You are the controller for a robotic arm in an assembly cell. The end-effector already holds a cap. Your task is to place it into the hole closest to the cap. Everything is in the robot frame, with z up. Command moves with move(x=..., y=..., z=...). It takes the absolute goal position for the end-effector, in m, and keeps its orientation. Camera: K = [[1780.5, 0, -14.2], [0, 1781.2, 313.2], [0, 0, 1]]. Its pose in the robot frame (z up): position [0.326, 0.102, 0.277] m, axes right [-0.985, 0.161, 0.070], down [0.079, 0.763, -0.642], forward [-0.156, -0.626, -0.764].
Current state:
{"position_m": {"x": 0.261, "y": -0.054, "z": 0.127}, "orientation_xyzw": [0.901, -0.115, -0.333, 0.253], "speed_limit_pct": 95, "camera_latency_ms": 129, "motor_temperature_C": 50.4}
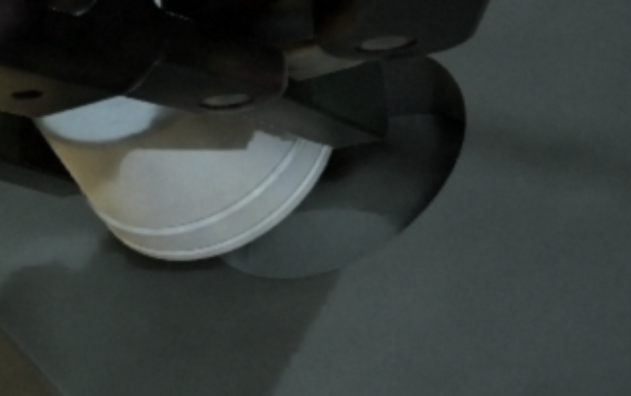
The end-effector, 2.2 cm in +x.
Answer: move(x=0.283, y=-0.054, z=0.127)

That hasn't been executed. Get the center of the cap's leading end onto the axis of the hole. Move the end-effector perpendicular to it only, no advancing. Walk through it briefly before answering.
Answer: Now at {"x": 0.261, "y": -0.054, "z": 0.127}
Move by {"x": -0.008, "y": 0.001, "z": 0.006}
x: 0.261 - 0.008 = 0.253
y: -0.054 + 0.001 = -0.053
z: 0.127 + 0.006 = 0.133
Final answer: move(x=0.253, y=-0.053, z=0.133)
